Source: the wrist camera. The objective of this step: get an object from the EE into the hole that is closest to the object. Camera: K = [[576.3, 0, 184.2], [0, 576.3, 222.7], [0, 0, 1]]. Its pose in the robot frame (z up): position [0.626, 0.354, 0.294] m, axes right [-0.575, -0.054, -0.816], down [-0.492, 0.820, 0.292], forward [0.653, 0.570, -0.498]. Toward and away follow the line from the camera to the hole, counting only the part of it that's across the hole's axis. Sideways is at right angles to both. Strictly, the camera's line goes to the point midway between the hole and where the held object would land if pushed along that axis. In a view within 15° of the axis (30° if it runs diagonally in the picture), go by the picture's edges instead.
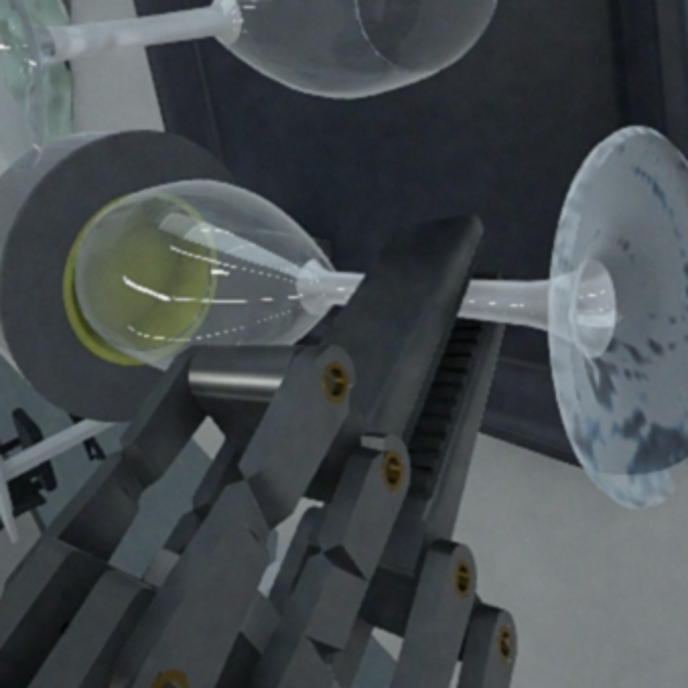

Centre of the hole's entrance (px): (147, 278)
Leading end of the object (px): (146, 272)
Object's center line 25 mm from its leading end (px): (174, 275)
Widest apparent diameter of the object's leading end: 154 px
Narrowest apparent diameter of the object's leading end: 135 px
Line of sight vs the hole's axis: 32°
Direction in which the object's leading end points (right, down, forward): [-0.53, 0.04, 0.85]
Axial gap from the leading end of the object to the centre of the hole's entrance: 10 mm
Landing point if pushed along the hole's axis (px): (135, 268)
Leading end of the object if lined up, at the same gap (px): (158, 283)
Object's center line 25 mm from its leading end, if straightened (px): (175, 283)

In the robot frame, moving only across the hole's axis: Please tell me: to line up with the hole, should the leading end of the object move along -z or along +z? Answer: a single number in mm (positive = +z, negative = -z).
-5

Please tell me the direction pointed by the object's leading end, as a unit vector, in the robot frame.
[0.84, 0.54, 0.02]

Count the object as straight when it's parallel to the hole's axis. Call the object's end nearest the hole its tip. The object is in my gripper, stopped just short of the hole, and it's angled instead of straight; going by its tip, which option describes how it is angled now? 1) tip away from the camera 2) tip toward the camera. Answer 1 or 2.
1

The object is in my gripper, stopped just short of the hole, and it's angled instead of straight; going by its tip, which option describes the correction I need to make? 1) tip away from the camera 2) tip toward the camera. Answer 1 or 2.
2

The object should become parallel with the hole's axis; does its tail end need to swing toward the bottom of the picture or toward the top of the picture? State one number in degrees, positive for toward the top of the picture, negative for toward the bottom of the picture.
-7

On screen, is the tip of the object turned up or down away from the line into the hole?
down

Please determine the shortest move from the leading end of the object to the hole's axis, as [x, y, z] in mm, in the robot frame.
[-2.8, 6.3, -4.7]

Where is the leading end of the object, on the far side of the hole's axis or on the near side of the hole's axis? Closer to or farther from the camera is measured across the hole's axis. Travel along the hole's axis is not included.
Near side

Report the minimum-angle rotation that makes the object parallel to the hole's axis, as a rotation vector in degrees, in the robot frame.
[0, 1, -8]
